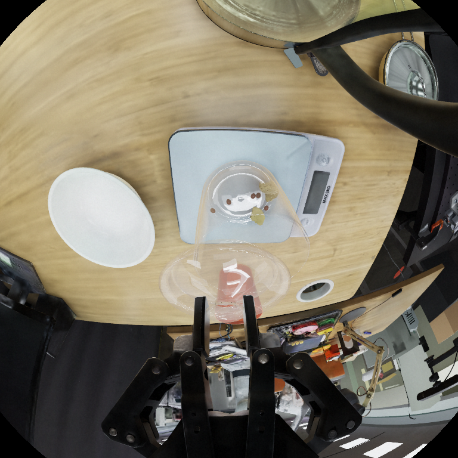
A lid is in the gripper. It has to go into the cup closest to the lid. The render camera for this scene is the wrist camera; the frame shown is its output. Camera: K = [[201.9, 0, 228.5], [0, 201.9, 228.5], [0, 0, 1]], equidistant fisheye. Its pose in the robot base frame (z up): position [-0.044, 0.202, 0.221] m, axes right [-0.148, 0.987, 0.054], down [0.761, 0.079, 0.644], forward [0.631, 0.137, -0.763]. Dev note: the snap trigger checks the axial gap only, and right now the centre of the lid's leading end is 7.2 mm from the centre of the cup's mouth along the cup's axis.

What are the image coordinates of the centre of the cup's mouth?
(253, 262)

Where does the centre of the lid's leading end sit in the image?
(224, 277)

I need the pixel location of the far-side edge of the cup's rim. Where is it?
(253, 292)

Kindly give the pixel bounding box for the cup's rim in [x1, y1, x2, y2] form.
[195, 215, 308, 292]

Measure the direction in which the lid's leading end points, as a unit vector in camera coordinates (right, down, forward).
[-0.04, -0.65, 0.76]

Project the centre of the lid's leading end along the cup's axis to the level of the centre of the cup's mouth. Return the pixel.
(224, 270)

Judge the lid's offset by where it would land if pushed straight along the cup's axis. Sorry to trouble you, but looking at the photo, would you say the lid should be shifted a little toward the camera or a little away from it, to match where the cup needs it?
toward

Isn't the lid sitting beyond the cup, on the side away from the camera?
Yes

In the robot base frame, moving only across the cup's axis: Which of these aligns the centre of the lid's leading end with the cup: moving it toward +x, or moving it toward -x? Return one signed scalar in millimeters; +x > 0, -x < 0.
-11.0

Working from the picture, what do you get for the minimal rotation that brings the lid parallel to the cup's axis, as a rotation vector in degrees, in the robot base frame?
[-1, 0, 0]

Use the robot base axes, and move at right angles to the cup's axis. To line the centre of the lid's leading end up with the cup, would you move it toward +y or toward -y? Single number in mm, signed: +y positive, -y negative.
20.0

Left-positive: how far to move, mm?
-22.1 mm

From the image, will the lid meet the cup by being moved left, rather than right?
No

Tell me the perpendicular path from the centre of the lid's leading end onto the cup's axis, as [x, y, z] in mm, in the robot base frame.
[-11.0, 20.0, 0.0]

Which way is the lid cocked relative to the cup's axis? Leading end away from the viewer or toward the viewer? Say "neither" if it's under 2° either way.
neither

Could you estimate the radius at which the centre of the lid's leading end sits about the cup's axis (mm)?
22.8 mm
